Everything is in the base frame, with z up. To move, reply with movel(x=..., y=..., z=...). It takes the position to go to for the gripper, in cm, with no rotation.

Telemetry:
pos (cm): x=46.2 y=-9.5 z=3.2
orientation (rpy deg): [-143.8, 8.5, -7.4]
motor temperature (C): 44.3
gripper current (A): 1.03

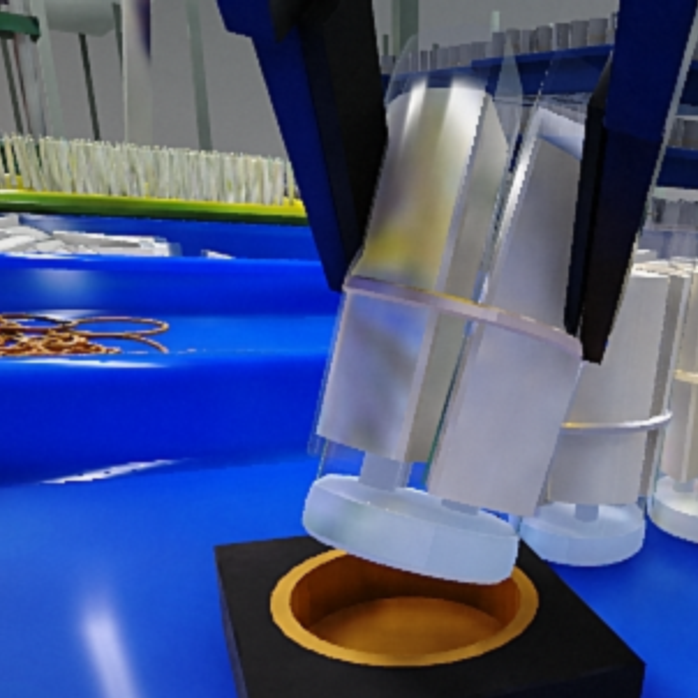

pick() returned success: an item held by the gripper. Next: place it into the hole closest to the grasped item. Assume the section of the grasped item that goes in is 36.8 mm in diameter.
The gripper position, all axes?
x=46.2 y=-9.5 z=3.2

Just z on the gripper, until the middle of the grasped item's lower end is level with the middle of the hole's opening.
movel(x=46.2, y=-9.5, z=2.4)
